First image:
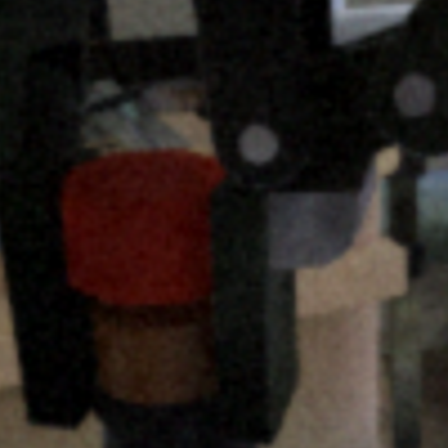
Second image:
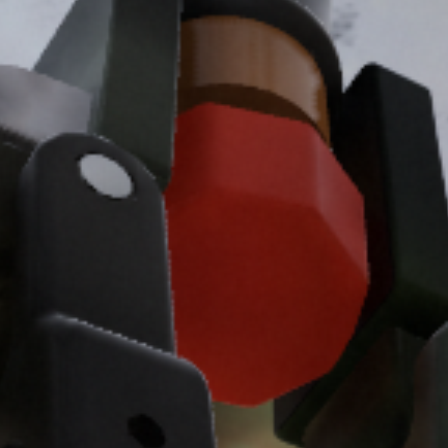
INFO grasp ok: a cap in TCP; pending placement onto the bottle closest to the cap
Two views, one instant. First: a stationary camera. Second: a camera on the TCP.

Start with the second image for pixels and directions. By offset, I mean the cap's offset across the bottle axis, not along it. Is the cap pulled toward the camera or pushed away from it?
pushed
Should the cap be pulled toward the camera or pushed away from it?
pulled
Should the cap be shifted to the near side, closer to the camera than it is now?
Yes
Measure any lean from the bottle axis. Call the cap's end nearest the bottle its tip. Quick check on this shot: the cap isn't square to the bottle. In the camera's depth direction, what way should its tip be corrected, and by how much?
Toward the camera, 6°
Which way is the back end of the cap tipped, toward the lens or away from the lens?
Toward the lens
